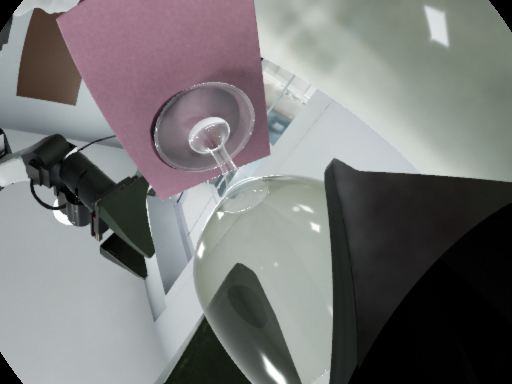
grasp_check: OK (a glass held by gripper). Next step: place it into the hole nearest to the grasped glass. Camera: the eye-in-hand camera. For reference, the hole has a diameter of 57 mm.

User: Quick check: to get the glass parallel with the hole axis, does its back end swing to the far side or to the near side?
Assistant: Near side
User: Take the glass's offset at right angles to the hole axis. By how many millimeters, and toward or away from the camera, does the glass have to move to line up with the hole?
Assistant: 4 mm away from the camera.
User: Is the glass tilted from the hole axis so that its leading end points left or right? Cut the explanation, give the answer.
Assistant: Left
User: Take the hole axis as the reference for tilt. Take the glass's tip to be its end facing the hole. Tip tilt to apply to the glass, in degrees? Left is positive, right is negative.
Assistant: -3°
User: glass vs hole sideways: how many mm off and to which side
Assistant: 4 mm, right
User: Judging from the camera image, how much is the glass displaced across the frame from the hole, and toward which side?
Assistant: 4 mm toward the right
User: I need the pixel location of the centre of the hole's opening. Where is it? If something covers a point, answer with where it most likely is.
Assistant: [199, 133]
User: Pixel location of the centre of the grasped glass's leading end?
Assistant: [206, 130]
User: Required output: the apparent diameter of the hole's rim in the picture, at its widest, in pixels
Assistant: 99 px
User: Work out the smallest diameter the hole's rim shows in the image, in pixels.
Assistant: 82 px
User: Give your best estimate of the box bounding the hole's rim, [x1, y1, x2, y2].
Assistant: [150, 85, 246, 171]
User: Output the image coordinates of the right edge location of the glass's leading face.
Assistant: [252, 109]
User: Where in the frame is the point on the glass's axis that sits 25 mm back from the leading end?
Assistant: [223, 159]
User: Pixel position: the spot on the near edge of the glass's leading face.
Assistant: [188, 86]
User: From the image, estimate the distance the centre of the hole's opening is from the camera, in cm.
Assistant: 12.1 cm
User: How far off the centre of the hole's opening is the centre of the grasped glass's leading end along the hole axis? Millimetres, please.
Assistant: 7 mm
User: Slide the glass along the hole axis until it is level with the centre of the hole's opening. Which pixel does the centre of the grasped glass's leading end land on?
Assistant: [203, 124]
